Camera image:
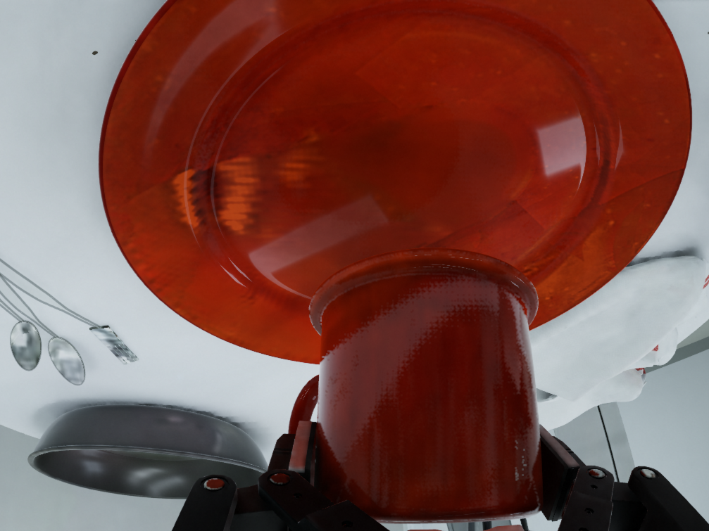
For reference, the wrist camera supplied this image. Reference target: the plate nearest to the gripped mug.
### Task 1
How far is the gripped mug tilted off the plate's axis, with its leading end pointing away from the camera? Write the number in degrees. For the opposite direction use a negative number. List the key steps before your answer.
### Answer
If it were straight, the gripped mug would be seen about 60° from end-on
It's seen about 62° from end-on
Its rear end leans 62 - 60 = 2° away from the camera, so its leading end points toward the camera
So: -2
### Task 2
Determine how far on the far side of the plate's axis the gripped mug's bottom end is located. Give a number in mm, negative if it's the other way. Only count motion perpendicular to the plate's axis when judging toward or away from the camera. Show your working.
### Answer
Leading end at (424, 313), plate at (402, 222)
Gap along the axis ≈ 34.9 mm
Pushed straight in, it lands at (408, 248)
Its miss has a component of 26.3 px away from the camera
Scale that way ≈ 1.51 px/mm
Offset = 26.3 / 1.51 = 17.4 mm
So: 17.4
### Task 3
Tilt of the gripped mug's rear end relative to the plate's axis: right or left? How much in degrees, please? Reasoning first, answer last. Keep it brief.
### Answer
Leading end at (424, 313)
50 mm back along its center line: (428, 437)
If it were straight, that would be at (449, 433)
The difference has a component of 21.6 px left
At about 2.78 px/mm, that's 21.6 / 2.78 = 7.8 mm
Its rear end leans asin(7.8 / 50) = 9° that way, so its leading end points right
So: left, 9 deg
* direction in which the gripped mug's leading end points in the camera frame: [0.04, -0.91, 0.41]
